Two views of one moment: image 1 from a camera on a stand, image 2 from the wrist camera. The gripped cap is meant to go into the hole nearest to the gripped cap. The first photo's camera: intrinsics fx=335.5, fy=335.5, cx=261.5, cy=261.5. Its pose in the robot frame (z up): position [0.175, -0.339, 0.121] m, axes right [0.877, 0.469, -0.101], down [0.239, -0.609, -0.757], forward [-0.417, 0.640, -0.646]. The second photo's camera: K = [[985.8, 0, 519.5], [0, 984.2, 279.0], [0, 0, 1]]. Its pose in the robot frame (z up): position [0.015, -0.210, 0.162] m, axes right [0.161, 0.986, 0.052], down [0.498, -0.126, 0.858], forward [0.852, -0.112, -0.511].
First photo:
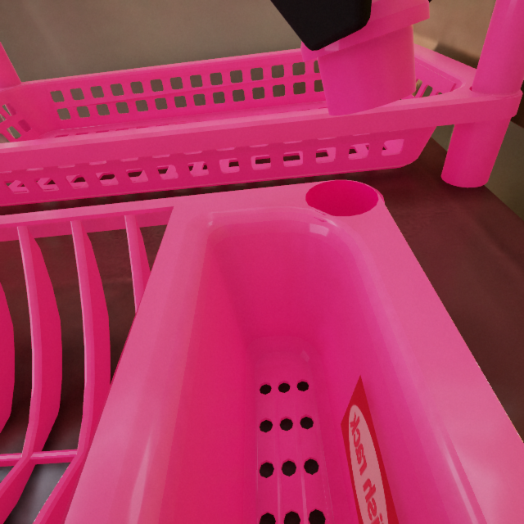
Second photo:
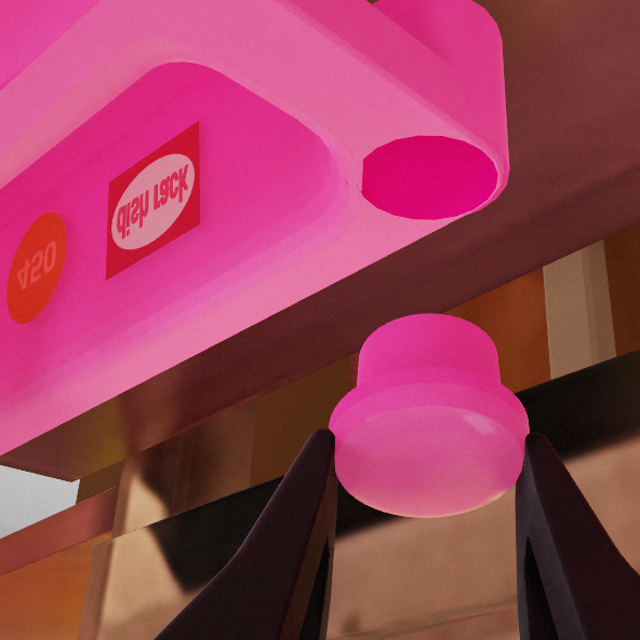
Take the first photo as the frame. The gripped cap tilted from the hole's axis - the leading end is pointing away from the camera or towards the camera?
towards
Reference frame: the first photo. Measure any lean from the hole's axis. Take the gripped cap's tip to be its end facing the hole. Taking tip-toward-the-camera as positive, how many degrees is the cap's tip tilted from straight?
8 degrees
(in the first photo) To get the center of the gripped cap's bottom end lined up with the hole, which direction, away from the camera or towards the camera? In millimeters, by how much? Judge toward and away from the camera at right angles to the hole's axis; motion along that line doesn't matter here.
3.2 mm away
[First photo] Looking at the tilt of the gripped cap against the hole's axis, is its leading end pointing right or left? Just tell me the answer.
right
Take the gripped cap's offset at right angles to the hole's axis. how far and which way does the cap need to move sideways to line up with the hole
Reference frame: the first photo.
6.3 mm left
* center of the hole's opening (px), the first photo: (340, 197)
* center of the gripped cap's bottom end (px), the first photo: (370, 101)
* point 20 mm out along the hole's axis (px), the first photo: (344, 137)
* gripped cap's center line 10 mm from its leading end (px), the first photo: (364, 59)
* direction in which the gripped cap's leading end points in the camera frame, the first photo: [0.29, 0.83, 0.47]
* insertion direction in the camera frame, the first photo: [0.10, 0.76, 0.65]
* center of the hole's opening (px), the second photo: (427, 179)
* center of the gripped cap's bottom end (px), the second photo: (428, 361)
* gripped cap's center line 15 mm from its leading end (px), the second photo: (429, 437)
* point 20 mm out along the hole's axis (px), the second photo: (427, 280)
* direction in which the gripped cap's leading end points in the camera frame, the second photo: [-0.07, -0.69, 0.72]
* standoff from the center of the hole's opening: 30.8 mm
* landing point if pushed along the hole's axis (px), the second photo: (428, 203)
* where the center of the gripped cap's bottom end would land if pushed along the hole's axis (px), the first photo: (360, 202)
